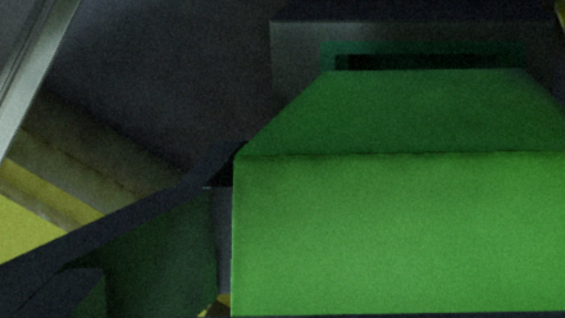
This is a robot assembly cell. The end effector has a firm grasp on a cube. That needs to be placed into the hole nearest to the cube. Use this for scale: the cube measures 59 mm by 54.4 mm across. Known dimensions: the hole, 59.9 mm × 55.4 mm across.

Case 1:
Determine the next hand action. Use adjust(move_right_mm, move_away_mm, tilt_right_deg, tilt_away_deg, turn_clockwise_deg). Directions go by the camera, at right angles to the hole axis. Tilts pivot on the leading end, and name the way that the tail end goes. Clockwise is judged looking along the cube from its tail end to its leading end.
adjust(-0.1, 3.8, 0, 11, 1)
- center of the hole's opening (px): [423, 130]
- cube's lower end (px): [424, 164]
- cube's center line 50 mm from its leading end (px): [425, 285]
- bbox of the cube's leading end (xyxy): [321, 67, 527, 265]
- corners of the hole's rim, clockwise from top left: [334, 54], [511, 53], [506, 203], [338, 204]
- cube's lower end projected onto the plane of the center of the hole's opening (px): [423, 120]
